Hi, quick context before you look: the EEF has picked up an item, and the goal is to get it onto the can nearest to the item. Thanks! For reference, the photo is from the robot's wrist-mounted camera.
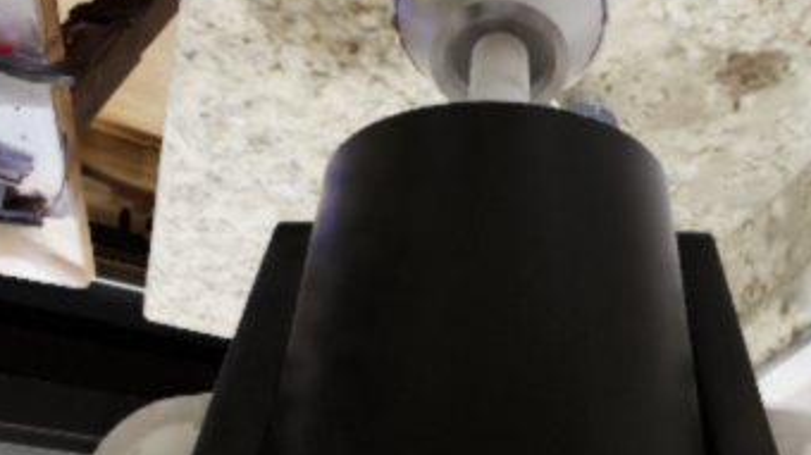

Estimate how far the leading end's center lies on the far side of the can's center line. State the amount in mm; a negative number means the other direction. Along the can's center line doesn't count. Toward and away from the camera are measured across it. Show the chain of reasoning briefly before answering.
Leading end at (496, 202), can at (499, 103)
Gap along the axis ≈ 31.1 mm
Pushed straight on, it lands at (498, 84)
Its miss has a component of 18.9 px toward the camera
Scale that way ≈ 4.21 px/mm
Offset = 18.9 / 4.21 = 4.5 mm
Answer: -4.5
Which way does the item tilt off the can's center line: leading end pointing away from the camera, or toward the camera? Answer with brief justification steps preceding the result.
If it were straight, the item would be seen about 46° from end-on
It's seen about 62° from end-on
Its back end leans 62 - 46 = 16° away from the camera, so its leading end points toward the camera
Answer: toward
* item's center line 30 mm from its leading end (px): (489, 409)
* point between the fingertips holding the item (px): (495, 249)
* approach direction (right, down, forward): [0.00, -0.67, 0.74]
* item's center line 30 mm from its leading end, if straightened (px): (493, 386)
